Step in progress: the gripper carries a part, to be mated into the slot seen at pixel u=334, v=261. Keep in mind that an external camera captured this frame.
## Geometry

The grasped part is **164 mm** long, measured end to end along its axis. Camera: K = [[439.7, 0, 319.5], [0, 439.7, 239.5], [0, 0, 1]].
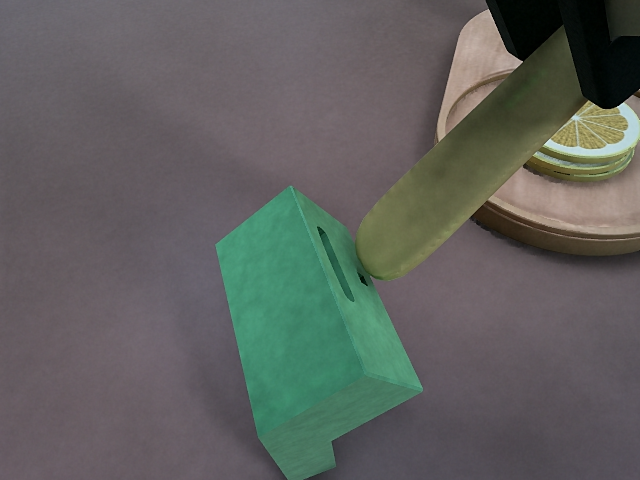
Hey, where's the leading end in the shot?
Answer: [362, 264]
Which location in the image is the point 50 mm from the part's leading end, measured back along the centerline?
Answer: [496, 135]
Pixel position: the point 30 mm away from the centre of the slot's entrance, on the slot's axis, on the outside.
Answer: [429, 195]
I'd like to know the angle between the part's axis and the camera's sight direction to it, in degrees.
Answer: 68 degrees
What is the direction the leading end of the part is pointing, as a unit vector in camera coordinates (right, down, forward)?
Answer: [-0.63, 0.67, 0.39]
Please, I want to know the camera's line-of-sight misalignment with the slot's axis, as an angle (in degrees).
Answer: 72 degrees
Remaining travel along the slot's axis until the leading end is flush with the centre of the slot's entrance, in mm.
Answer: 2 mm
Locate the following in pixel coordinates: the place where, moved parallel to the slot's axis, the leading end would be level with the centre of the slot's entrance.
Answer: [356, 268]
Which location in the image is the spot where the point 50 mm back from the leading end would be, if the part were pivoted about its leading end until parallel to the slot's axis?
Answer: [515, 160]
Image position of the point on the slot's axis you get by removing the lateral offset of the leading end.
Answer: [340, 257]
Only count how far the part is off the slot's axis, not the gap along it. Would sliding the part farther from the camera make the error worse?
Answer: Yes
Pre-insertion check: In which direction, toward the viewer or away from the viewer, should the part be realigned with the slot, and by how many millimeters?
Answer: Toward the viewer, 14 mm
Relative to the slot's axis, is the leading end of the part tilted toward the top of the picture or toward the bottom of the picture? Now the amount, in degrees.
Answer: down, 9 degrees
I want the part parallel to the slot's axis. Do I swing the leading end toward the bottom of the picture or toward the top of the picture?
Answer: up
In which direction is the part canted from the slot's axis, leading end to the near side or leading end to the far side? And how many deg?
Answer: far side, 7 degrees
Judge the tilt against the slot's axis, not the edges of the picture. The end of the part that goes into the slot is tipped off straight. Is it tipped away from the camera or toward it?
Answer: away
